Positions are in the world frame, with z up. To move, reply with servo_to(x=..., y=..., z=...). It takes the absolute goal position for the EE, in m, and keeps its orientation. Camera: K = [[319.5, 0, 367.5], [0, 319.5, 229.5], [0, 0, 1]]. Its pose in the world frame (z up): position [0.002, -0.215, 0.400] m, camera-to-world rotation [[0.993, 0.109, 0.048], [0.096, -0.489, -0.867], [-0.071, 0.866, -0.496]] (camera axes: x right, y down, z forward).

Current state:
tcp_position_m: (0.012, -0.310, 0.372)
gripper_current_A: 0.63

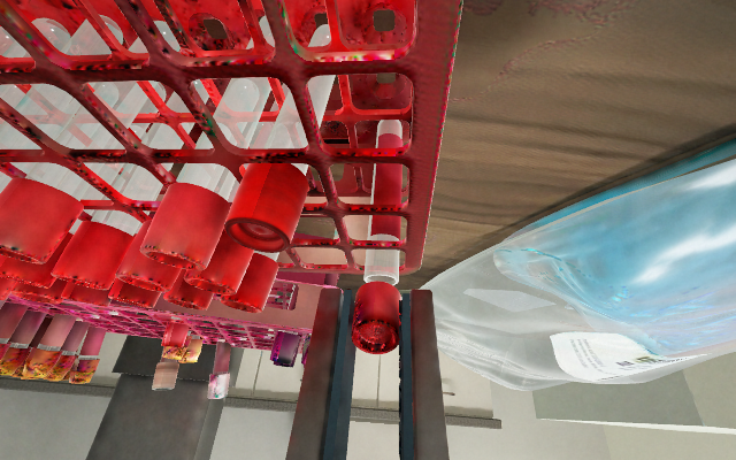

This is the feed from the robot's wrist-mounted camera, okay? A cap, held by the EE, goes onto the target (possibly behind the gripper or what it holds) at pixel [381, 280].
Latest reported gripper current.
0.63 A
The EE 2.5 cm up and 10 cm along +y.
servo_to(x=0.012, y=-0.210, z=0.397)
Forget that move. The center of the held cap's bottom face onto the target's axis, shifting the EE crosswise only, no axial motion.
servo_to(x=0.012, y=-0.308, z=0.372)
